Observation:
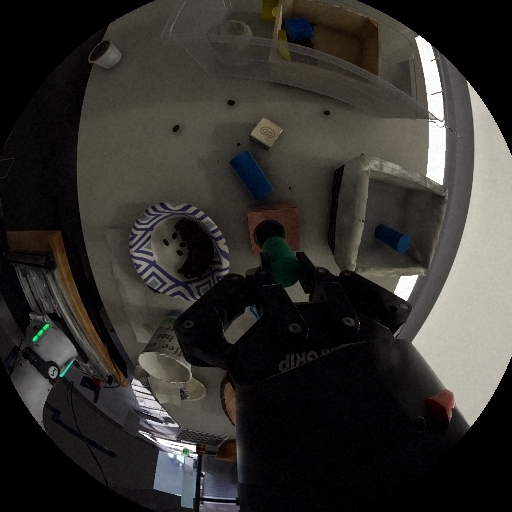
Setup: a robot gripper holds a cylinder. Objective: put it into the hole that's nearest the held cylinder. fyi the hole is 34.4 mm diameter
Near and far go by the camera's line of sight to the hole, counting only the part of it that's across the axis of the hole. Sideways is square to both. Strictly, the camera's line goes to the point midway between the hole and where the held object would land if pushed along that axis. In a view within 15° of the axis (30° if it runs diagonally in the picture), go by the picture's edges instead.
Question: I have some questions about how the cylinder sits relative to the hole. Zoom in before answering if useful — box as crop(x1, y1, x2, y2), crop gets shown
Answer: crop(210, 190, 310, 290)
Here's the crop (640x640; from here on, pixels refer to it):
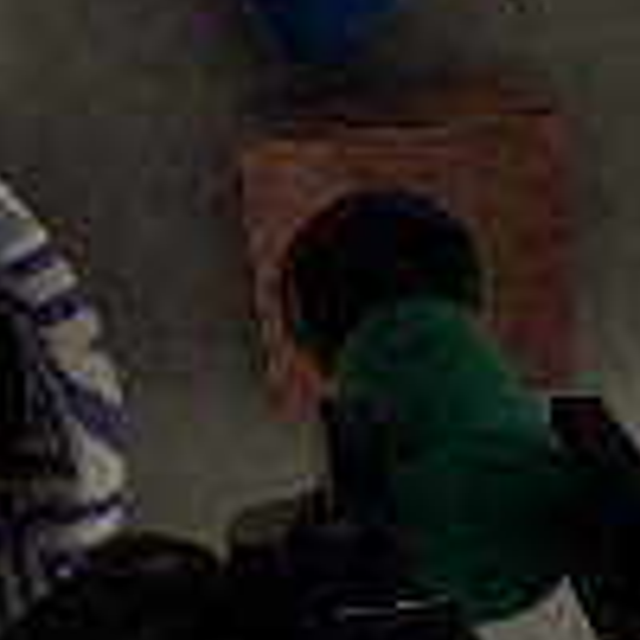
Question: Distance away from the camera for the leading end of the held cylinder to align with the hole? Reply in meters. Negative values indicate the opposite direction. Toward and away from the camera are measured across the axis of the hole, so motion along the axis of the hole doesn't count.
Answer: -0.006
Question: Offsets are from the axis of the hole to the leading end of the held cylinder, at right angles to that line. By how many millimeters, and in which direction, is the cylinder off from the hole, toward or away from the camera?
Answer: 6 mm away from the camera
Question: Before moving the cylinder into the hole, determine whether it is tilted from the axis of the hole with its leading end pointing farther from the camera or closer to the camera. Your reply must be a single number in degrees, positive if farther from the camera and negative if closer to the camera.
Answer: 1.6
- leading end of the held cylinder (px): (416, 374)
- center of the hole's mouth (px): (380, 289)
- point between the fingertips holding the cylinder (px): (453, 463)
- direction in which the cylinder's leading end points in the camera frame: [-0.05, -0.38, 0.92]
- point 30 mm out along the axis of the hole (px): (400, 341)
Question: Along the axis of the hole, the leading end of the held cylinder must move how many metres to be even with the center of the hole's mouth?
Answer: Hard to tell from this far: about 0.019 to 0.044 m. A closer look would help.
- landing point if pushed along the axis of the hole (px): (392, 313)
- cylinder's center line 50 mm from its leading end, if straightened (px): (468, 510)
